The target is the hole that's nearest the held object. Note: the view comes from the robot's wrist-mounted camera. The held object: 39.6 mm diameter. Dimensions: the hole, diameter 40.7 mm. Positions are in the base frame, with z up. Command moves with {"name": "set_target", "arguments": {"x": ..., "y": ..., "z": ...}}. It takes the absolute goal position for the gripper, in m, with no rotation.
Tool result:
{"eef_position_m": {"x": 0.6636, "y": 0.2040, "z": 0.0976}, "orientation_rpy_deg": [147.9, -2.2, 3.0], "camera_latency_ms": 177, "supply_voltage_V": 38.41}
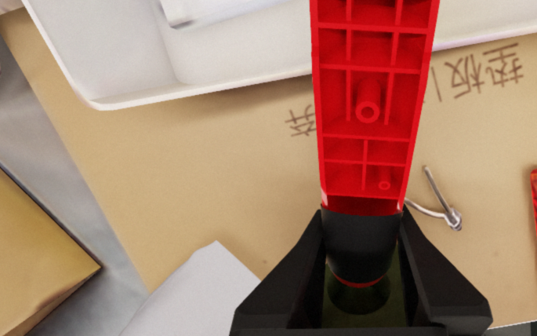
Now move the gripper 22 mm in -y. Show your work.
Now at {"x": 0.6636, "y": 0.2040, "z": 0.0976}
Move by {"x": 0.0000, "y": -0.0220, "z": 0.0000}
x: 0.6636 + 0.0000 = 0.6636
y: 0.2040 - 0.0220 = 0.1820
z: 0.0976 + 0.0000 = 0.0976
So: {"name": "set_target", "arguments": {"x": 0.6636, "y": 0.1820, "z": 0.0976}}
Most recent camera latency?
177 ms
